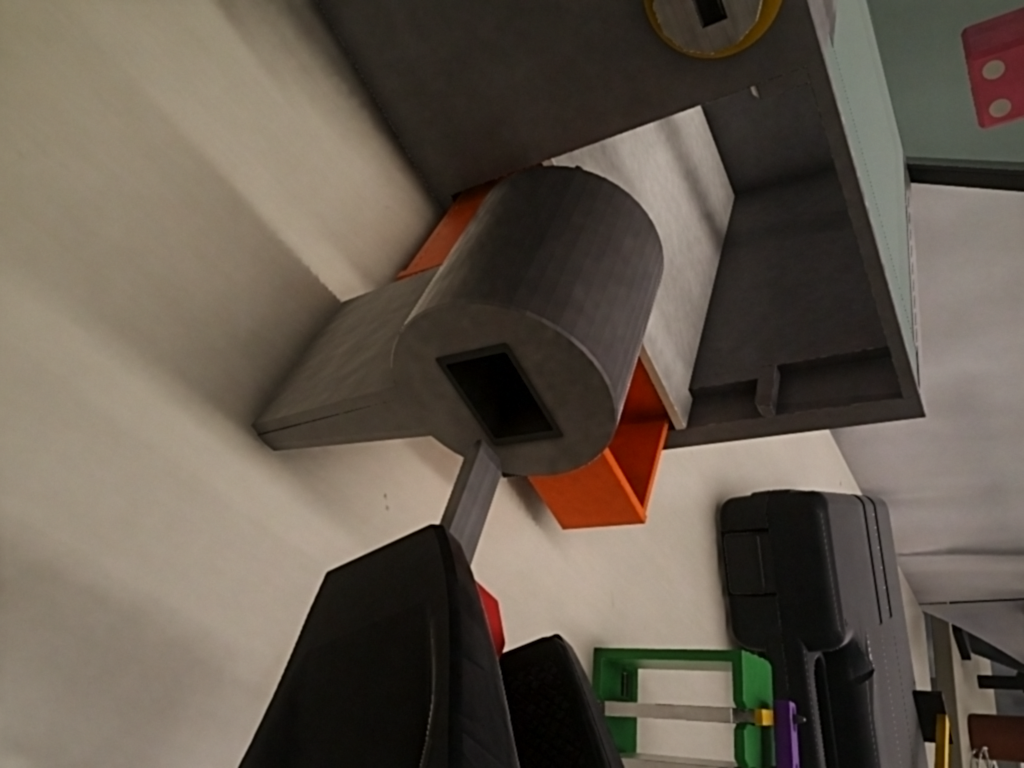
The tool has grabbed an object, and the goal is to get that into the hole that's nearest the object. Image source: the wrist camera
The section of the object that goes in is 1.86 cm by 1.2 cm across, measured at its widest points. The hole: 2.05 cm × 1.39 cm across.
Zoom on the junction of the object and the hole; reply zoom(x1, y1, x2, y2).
zoom(370, 240, 650, 520)
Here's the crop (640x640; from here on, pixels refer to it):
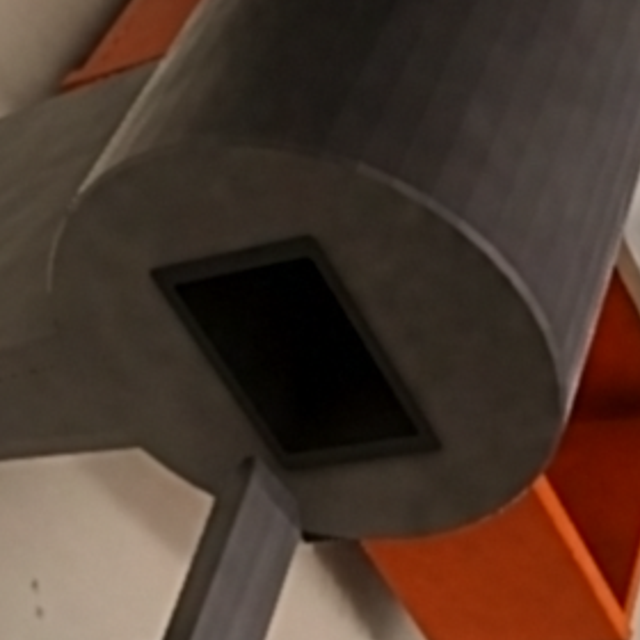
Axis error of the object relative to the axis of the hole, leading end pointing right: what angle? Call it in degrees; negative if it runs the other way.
-4
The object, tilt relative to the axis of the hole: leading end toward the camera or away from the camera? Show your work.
Leading end at (272,477)
10 mm back along its center line: (235,582)
If it were straight, that would be at (230,572)
The difference has a component of 7.2 px away from the camera
At about 7.5 px/mm, that's 7.2 / 7.5 = 1.0 mm
Its back end leans asin(1.0 / 10) = 6° that way, so its leading end points toward the camera
Final answer: toward
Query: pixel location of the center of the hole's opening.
(297,360)
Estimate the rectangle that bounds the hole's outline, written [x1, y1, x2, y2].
[171, 255, 421, 454]
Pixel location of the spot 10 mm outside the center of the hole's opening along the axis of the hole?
(258,445)
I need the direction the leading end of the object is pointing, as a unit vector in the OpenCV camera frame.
[0.27, -0.75, 0.60]
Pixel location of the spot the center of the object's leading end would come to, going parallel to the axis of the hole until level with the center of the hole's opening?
(318,373)
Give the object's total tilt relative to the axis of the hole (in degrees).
7 deg
